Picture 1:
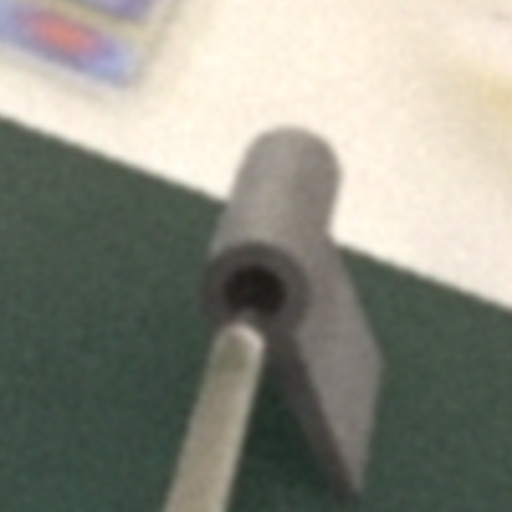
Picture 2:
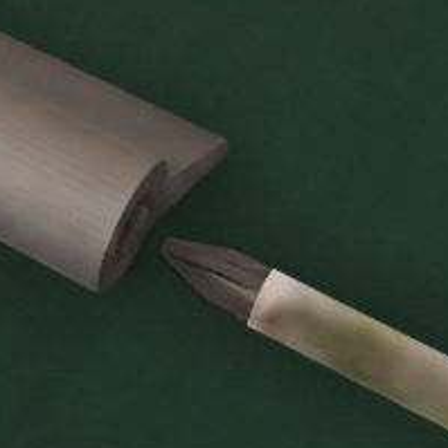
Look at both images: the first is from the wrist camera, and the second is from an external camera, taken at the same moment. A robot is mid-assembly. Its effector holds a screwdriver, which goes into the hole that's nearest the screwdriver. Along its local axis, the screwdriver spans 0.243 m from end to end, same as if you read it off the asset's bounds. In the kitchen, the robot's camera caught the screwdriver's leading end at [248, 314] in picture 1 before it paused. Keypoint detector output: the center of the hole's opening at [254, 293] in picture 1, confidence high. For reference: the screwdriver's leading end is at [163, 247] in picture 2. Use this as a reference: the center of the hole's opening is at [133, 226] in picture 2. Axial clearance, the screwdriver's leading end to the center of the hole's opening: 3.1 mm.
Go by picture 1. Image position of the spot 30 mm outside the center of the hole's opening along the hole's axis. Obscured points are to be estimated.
[225, 393]
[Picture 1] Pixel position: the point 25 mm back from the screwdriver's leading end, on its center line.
[226, 403]
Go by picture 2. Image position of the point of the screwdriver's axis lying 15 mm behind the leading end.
[311, 321]
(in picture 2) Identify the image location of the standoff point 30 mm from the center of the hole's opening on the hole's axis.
[439, 384]
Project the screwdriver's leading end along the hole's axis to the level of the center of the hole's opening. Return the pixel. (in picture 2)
[134, 232]
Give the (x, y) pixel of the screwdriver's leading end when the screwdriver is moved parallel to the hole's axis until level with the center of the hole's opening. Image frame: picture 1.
[251, 305]
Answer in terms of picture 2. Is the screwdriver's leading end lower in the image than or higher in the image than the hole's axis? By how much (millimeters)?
0.5 mm lower
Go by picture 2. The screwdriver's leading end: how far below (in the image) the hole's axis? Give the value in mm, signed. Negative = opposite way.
0.5
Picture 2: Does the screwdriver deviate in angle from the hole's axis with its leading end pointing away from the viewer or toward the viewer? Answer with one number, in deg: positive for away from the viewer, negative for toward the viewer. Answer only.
-1.3
